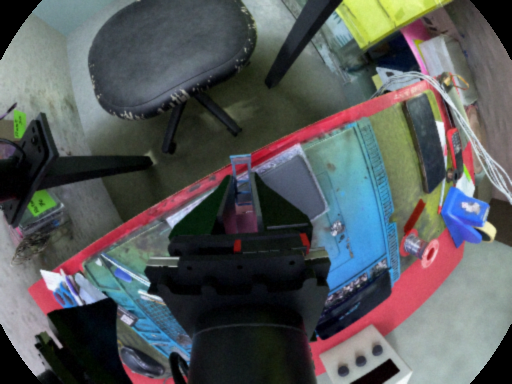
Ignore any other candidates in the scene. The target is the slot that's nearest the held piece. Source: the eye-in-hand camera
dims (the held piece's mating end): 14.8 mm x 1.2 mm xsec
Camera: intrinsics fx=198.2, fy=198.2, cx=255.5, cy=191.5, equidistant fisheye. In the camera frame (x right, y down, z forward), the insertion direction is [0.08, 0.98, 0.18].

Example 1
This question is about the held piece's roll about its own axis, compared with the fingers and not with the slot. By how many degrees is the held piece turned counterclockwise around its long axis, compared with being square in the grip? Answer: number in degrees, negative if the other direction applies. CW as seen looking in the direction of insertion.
-1
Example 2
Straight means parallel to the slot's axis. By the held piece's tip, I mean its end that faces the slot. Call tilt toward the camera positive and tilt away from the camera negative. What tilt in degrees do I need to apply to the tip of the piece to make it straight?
+9°
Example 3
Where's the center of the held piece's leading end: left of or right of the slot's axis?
Left
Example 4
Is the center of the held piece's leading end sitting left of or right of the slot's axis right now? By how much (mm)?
Left, 5.9 mm
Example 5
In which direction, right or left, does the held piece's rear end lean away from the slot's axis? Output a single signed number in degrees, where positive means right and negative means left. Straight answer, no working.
0
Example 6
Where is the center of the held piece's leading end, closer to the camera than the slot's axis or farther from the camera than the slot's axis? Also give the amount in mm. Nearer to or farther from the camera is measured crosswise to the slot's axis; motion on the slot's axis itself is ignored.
Can't tell exactly from this view: somewhere between 0.0 mm and 13.0 mm farther. A closer look or another angle would help.
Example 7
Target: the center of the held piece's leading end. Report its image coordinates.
(245, 205)
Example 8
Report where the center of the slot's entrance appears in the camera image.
(252, 211)
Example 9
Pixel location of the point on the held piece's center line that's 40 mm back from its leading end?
(240, 157)
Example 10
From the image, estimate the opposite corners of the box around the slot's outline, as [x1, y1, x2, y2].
[243, 210, 262, 212]
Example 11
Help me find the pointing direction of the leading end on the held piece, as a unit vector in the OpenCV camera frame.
[0.07, 0.94, 0.33]
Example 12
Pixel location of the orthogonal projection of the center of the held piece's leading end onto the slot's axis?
(252, 205)
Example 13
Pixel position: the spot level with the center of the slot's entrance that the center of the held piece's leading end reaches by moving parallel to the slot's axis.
(245, 210)
